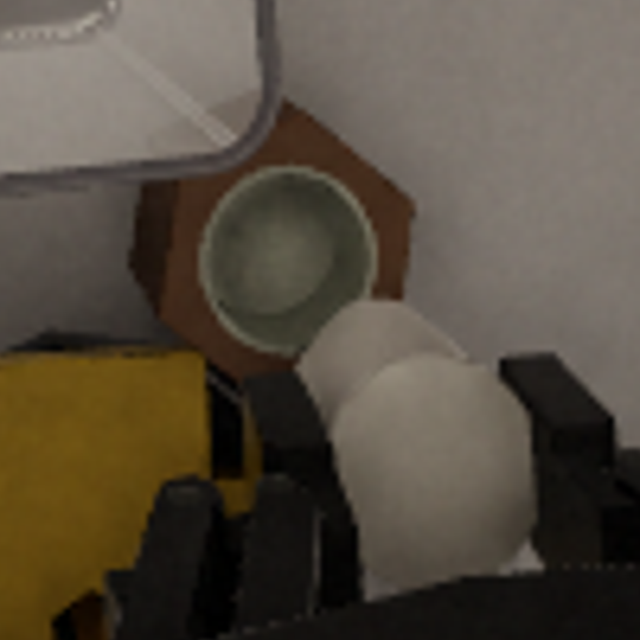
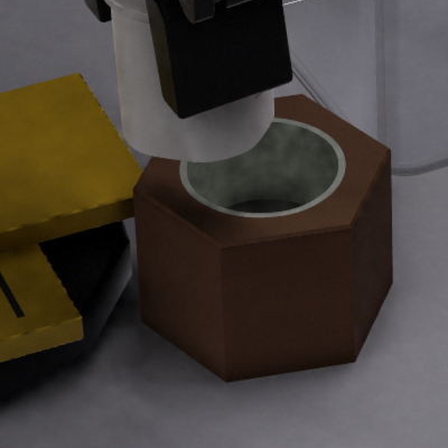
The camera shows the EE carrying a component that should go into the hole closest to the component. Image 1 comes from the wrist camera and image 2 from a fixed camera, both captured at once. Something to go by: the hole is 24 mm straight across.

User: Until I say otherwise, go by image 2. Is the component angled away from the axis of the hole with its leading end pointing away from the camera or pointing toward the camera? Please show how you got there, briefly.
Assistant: If it were straight, the component would be seen about 54° from end-on
It's seen about 59° from end-on
Its back end leans 59 - 54 = 5° away from the camera, so its leading end points toward the camera
=> Toward
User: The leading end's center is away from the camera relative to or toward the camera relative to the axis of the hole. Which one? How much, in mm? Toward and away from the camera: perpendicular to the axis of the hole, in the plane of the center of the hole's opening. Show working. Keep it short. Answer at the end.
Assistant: Image 2: leading end at (198, 122), hole at (262, 166)
Image 1: leading end at (380, 391), hole at (289, 259)
Let g be the gap along the axis, d the offset away from image 2's camera, and s the offset to the right in image 2
s ≈ -9.5 mm
In image 2 it looks 7.1 mm out along the axis: 0.8 g + 0.6 d + 0.01 s = 7.1
In image 1 it looks 19.3 mm out along the axis: 0.35 g - 0.84 d - 0.42 s = 19.3
Solving: g = 17.3 mm, d = -11.0 mm
=> Toward, 11.0 mm
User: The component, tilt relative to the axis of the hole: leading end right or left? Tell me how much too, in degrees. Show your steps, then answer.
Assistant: Leading end at (198, 122)
10 mm back along its center line: (194, 65)
If it were straight, that would be at (196, 68)
The difference has a component of 1.9 px left
At about 6.64 px/mm, that's 1.9 / 6.64 = 0.3 mm
Its back end leans asin(0.3 / 10) = 2° that way, so its leading end points right
=> Right, 2 degrees
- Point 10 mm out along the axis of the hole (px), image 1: (307, 278)
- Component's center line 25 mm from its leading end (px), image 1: (431, 469)
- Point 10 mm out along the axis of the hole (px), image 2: (260, 115)
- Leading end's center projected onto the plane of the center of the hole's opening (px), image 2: (203, 212)
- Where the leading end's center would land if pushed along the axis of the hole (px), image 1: (341, 348)
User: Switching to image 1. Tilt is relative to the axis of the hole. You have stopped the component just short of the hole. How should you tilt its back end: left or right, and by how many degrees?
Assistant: Right, 5°
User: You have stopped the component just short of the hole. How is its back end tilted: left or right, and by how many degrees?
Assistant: Left, 5°
